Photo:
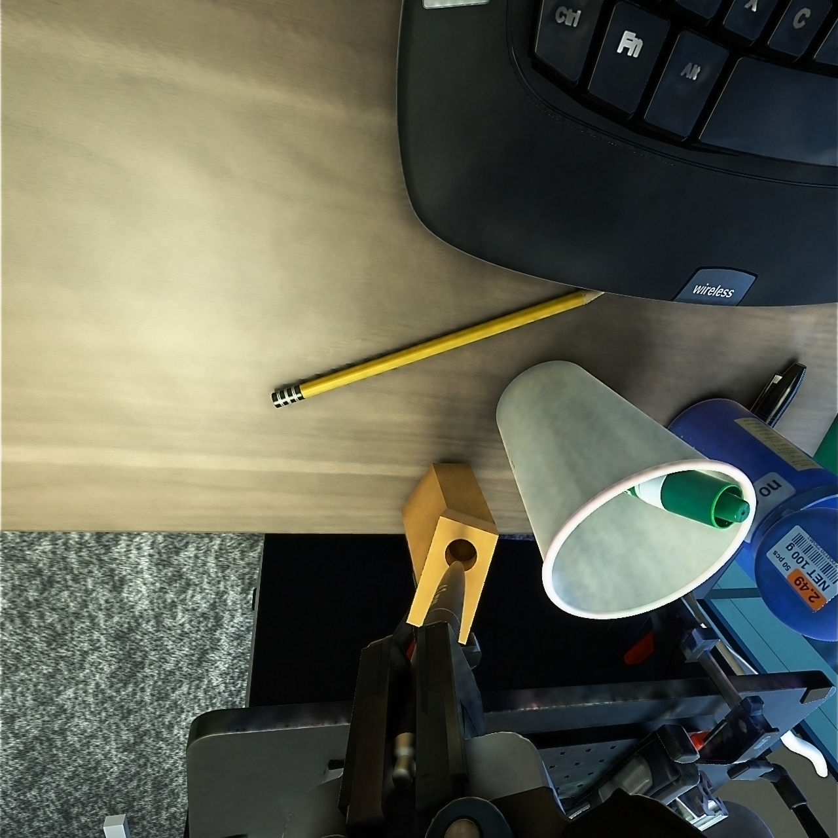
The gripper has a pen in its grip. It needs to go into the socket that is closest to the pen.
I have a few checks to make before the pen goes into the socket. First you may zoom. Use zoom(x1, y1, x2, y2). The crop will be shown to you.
zoom(400, 510, 510, 620)
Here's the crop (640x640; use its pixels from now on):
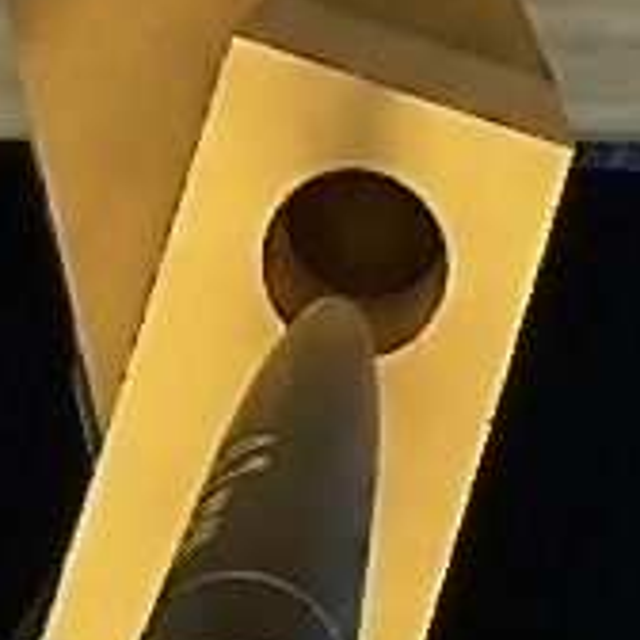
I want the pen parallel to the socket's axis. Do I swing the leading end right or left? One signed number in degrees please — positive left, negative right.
+1
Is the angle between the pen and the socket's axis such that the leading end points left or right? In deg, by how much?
1° right
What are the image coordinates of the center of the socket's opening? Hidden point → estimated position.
(354, 263)
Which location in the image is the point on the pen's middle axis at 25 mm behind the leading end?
(308, 426)
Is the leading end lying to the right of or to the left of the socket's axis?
Left
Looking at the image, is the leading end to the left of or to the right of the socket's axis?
Left
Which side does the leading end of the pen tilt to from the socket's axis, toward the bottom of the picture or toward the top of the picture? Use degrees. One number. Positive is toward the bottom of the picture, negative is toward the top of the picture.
-3
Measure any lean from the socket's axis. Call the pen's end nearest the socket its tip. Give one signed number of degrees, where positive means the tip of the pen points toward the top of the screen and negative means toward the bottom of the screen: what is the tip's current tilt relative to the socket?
3
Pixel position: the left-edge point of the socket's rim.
(261, 261)
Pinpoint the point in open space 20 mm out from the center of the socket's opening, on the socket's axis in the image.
(342, 311)
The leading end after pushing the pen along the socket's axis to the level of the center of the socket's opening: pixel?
(334, 329)
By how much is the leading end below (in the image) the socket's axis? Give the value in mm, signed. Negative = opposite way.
+4.7
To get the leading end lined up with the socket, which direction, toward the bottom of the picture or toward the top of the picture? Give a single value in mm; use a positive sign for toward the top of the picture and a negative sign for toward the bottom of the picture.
+4.7
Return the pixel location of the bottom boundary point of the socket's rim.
(355, 359)
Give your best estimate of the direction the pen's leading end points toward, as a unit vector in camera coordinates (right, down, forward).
[0.14, 0.05, 0.99]
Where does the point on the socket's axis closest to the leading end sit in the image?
(353, 266)
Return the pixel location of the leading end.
(333, 332)
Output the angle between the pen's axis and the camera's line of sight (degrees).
14
